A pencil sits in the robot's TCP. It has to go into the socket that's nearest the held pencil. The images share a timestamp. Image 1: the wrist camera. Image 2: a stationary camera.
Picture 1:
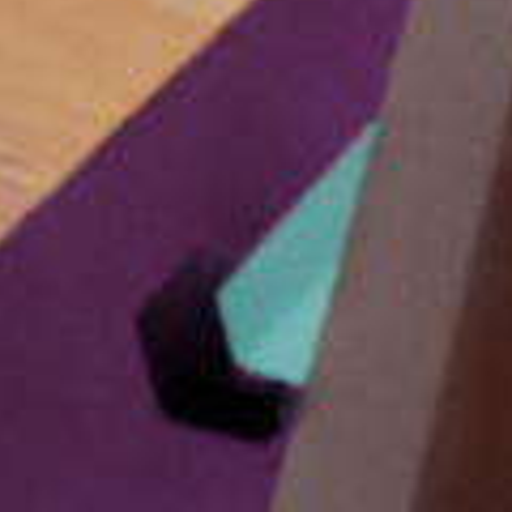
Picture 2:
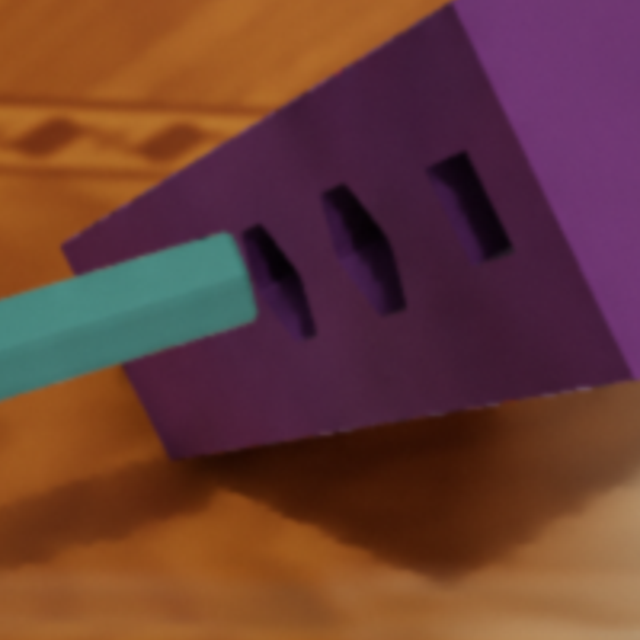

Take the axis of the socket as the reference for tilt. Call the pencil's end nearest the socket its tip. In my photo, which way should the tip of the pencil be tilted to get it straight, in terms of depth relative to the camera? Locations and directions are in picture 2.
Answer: Away from the camera

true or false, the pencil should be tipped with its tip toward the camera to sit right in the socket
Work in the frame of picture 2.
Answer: false

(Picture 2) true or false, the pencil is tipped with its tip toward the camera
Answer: true

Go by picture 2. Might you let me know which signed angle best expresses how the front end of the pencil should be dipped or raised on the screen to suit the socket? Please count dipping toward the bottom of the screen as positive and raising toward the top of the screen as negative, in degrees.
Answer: -10°

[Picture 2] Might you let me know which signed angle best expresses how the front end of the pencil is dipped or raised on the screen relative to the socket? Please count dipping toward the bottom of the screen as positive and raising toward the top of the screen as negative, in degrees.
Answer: +10°

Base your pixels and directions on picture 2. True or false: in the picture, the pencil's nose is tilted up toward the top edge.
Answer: False

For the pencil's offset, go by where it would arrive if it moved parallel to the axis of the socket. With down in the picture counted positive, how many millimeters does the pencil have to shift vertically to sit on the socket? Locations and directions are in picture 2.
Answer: 2.8 mm

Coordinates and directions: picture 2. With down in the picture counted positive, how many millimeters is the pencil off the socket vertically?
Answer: -2.8 mm
